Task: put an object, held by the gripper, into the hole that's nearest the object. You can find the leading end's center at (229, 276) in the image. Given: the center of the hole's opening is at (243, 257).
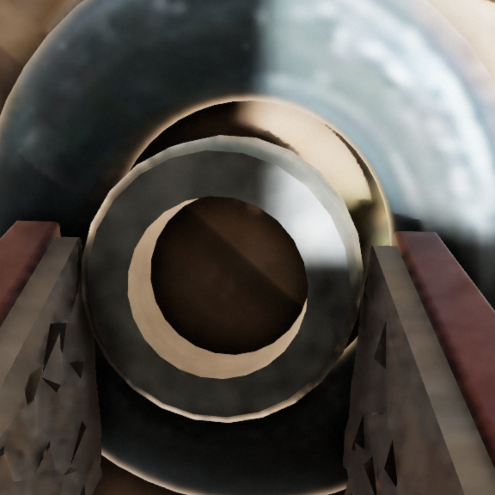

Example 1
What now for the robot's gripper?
It's lined up and straight, so guide it straight in.
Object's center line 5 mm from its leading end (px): (222, 284)
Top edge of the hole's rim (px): (243, 53)
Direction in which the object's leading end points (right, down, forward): [0.09, -0.32, 0.94]
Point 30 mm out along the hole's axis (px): (187, 325)

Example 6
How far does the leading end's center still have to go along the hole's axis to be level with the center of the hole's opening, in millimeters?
Unclear when looking along the axis: about 0 to 9 mm. A look from the side would help.
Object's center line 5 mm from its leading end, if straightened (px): (222, 284)
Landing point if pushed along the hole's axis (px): (233, 271)
